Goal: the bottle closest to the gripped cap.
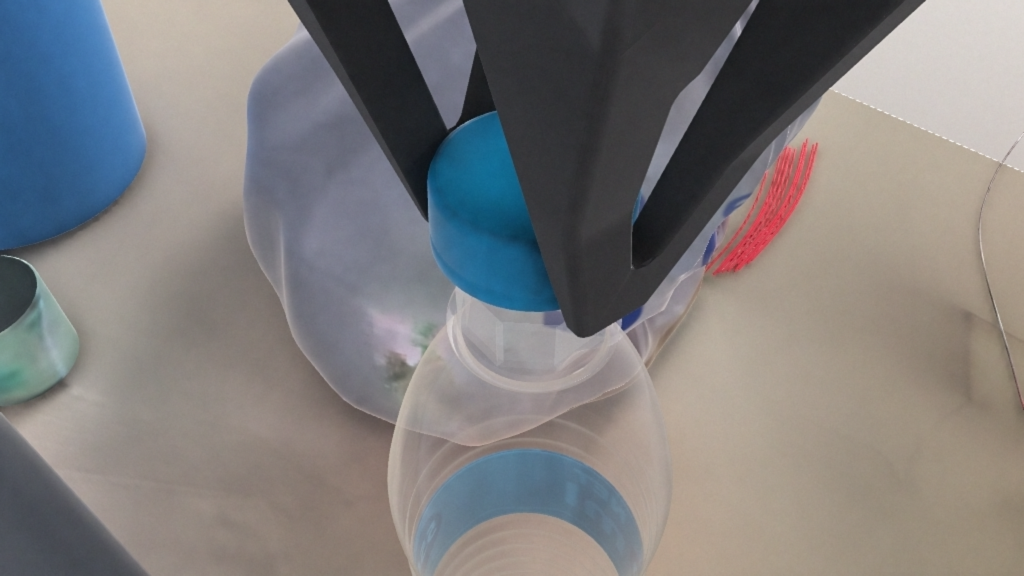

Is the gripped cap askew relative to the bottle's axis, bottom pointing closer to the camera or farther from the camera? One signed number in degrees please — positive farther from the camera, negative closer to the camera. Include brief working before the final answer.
If it were straight, the gripped cap would be seen about 43° from end-on
It's seen about 44° from end-on
Its rear end leans 44 - 43 = 1° farther from the camera, so its bottom points closer to the camera
Answer: -1
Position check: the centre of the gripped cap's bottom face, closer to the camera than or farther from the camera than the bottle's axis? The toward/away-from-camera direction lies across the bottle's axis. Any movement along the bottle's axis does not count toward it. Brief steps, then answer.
Bottom at [531, 235], bottle at [534, 269]
Gap along the axis ≈ 6.4 mm
Pushed straight on, it lands at [530, 261]
Its miss has a component of 7.9 px farther from the camera
Scale that way ≈ 4.52 px/mm
Offset = 7.9 / 4.52 = 1.7 mm
Answer: Farther
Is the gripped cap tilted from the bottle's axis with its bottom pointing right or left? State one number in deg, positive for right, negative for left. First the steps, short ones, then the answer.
Bottom at [531, 235]
10 mm back along its center line: [533, 189]
If it were straight, that would be at [532, 190]
The difference has a component of 1.8 px right
At about 6.54 px/mm, that's 1.8 / 6.54 = 0.3 mm
Its rear end leans asin(0.3 / 10) = 2° that way, so its bottom points left
Answer: -2
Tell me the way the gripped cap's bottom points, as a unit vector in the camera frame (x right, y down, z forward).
[-0.02, 0.65, 0.76]
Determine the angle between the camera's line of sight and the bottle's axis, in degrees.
41
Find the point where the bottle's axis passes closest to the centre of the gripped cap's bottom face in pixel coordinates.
[535, 243]
